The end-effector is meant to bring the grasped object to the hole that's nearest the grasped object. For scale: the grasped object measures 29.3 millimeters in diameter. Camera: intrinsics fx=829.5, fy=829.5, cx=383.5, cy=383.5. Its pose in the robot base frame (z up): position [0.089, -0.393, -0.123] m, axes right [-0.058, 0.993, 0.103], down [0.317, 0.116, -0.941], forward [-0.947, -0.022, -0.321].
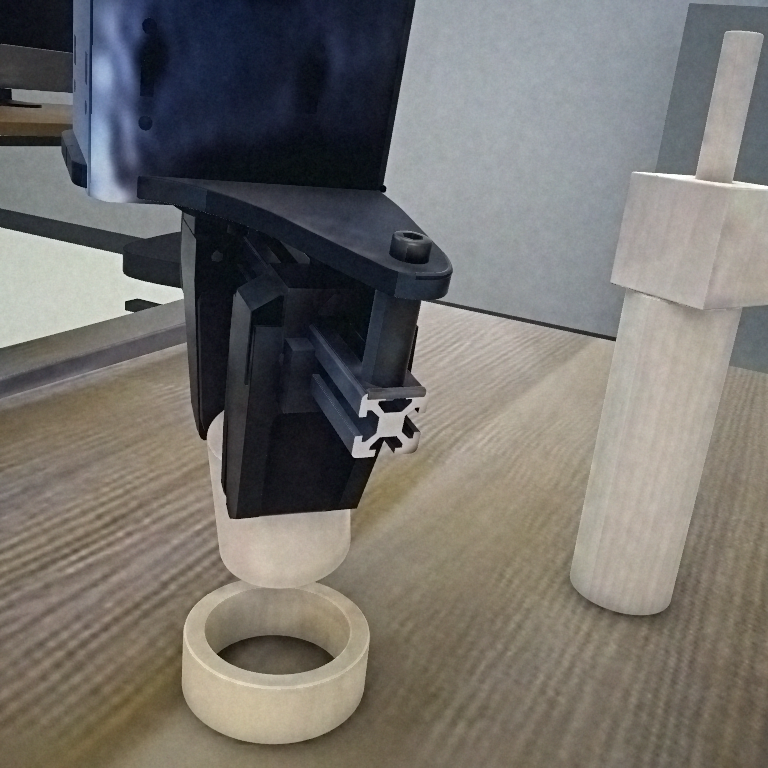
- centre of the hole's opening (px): (278, 625)
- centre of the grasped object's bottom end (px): (285, 541)
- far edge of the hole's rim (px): (281, 584)
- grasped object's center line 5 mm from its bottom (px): (284, 524)
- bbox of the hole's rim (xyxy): [204, 585, 350, 672]
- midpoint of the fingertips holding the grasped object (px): (262, 472)
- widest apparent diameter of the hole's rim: 146 px
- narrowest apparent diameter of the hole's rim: 88 px
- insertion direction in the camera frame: [-0.10, 0.94, 0.32]
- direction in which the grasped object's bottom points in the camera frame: [-0.01, 0.85, 0.52]
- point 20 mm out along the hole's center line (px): (284, 547)
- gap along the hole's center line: 18.6 mm
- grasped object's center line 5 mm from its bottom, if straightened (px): (286, 522)
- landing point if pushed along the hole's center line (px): (280, 612)

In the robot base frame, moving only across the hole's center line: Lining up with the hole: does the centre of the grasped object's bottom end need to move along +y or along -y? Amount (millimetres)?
0.4 mm +y

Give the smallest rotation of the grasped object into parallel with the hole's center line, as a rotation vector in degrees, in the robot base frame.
[-4, -13, 0]

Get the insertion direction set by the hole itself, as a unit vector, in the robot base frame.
[0.00, 0.00, -1.00]

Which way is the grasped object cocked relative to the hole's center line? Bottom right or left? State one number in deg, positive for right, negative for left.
6

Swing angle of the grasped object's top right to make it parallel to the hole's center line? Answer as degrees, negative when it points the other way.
6

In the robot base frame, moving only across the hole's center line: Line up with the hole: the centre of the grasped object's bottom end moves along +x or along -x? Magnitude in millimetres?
5.0 mm +x

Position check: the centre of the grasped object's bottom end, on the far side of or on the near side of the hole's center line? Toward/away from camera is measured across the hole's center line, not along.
far side

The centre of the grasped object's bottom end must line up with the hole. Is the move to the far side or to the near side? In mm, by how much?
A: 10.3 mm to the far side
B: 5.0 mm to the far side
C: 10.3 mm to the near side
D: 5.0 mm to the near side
D

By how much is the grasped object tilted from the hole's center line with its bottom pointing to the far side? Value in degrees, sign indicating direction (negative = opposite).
12

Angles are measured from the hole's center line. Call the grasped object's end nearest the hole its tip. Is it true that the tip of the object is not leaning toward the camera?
Yes
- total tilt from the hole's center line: 14°
